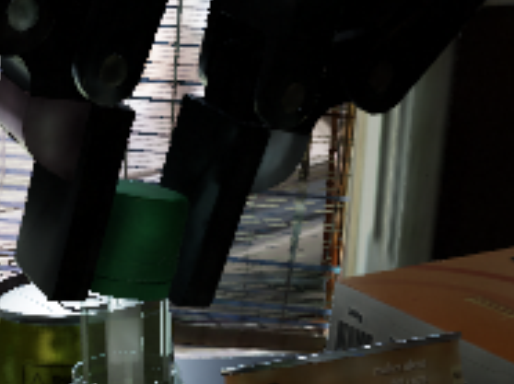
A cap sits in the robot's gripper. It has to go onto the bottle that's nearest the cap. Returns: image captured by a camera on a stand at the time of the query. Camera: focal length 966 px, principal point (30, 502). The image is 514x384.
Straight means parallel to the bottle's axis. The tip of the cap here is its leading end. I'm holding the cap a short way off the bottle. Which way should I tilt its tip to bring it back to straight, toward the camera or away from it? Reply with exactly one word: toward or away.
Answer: away
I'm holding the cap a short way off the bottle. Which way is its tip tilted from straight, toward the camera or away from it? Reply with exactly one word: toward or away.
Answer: toward
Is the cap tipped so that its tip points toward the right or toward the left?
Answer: Its tip points toward the left.
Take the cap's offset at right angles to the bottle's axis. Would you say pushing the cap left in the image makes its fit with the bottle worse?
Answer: Yes
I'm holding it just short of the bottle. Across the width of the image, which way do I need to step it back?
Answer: To the right.
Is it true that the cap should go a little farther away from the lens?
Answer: Yes
